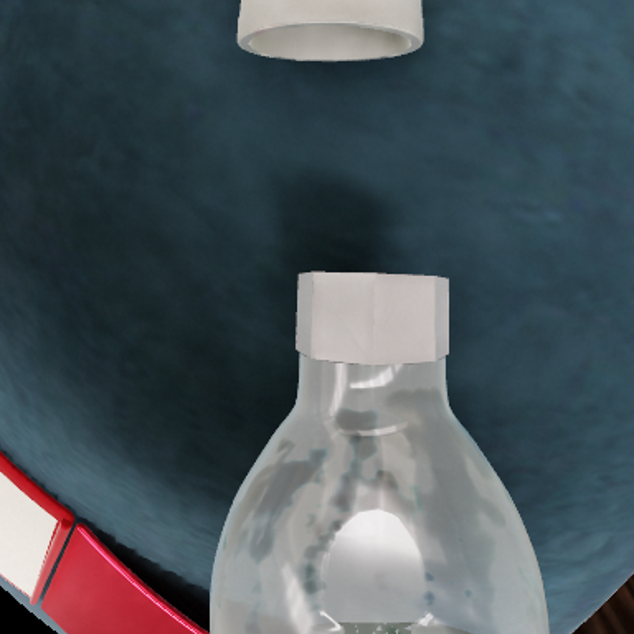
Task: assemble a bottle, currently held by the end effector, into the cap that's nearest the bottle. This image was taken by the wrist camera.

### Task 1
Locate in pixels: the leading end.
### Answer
(373, 277)

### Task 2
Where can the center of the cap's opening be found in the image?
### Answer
(330, 45)

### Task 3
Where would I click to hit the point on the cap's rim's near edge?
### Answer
(326, 25)

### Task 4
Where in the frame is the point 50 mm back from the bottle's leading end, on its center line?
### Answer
(374, 530)

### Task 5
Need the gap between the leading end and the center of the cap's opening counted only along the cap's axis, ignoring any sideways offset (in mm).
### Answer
40.5 mm

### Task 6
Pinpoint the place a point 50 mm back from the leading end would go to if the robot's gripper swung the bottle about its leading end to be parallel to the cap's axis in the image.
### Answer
(386, 478)

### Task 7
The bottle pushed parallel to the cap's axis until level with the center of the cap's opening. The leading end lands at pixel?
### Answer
(369, 45)

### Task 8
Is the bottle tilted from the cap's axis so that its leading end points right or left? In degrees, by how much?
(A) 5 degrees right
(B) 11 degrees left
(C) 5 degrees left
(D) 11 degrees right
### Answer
A

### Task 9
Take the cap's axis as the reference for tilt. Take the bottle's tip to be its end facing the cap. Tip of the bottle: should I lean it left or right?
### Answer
Left.

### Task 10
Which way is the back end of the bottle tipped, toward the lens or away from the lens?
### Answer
Toward the lens

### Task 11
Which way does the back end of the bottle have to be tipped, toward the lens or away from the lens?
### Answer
Away from the lens

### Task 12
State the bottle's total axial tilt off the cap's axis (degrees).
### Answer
22 degrees
